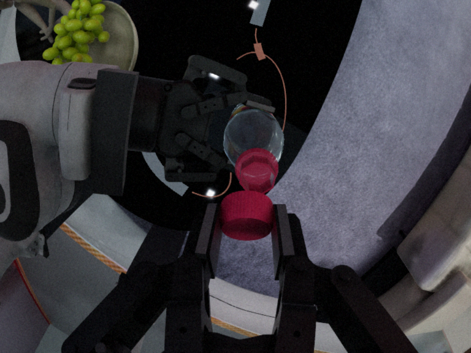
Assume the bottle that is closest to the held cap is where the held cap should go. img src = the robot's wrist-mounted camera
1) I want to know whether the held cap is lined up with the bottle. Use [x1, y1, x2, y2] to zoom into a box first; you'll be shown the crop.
[190, 140, 320, 270]
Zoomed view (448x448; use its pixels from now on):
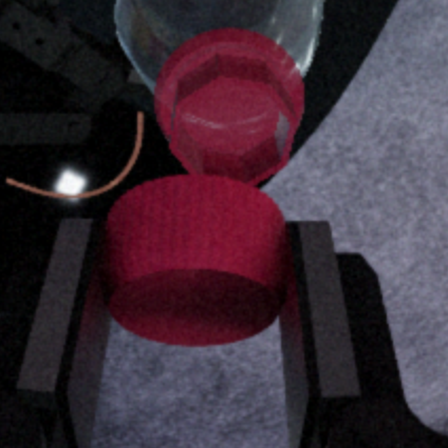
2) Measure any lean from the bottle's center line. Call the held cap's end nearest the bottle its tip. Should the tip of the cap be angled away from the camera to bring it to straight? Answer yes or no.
yes
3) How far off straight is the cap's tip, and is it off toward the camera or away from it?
22°, toward the camera
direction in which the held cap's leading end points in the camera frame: [0.05, -0.75, 0.66]
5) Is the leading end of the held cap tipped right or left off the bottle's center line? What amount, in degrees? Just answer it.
right, 1 degree
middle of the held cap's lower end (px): (195, 228)
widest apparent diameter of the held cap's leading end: 178 px
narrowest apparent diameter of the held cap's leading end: 99 px
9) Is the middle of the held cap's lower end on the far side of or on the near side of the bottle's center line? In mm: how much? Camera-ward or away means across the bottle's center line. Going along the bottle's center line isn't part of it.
far side, 7 mm
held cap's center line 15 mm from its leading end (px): (194, 305)
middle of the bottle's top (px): (232, 136)
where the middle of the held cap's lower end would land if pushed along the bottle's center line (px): (196, 167)
